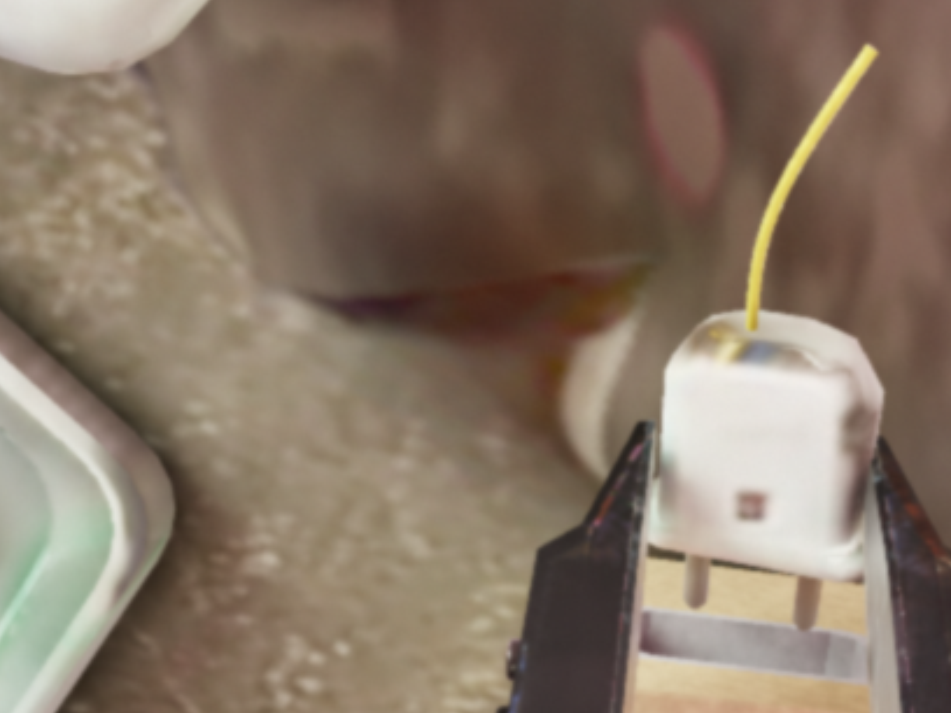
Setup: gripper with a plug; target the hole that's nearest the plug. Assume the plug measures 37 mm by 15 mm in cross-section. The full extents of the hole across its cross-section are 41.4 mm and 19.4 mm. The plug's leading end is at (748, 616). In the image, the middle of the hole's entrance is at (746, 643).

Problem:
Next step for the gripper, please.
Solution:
Tilt the plug's tail end 2° right and 24° away from the camera, pivoting on its leading end. Turn it 13° counterclockwise, as seen from its tail end. Then slide it straight in.
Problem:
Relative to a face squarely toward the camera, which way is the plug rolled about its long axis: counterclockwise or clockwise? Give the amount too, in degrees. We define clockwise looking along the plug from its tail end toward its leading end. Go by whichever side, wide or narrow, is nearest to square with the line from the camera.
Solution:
7° clockwise
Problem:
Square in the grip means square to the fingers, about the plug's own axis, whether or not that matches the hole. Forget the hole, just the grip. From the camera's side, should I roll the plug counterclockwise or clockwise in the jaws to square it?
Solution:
counterclockwise
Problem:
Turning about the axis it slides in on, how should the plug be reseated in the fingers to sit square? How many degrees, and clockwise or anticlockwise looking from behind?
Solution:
11 degrees anticlockwise
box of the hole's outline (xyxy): [616, 611, 875, 677]
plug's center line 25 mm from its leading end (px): (762, 491)
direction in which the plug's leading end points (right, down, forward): [-0.06, 0.81, 0.58]
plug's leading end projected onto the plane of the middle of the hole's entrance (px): (744, 642)
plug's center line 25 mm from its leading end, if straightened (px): (773, 463)
